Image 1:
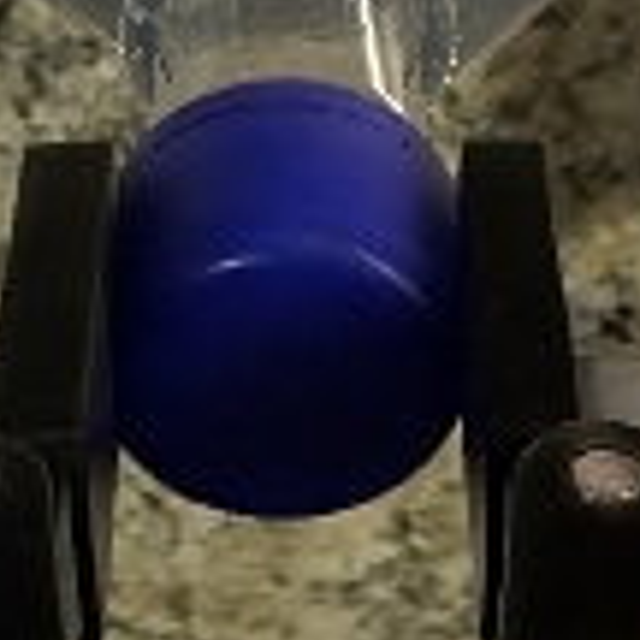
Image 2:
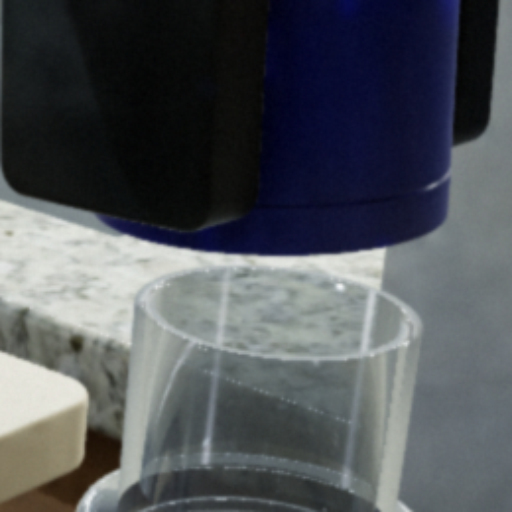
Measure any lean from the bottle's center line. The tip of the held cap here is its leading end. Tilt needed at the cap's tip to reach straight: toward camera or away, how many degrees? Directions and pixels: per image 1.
Toward, 5°
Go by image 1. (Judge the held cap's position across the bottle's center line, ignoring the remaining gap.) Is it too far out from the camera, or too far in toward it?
Too far in toward the camera, 2 mm.
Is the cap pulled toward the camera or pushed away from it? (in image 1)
pulled
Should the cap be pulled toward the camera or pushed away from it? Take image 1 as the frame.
pushed
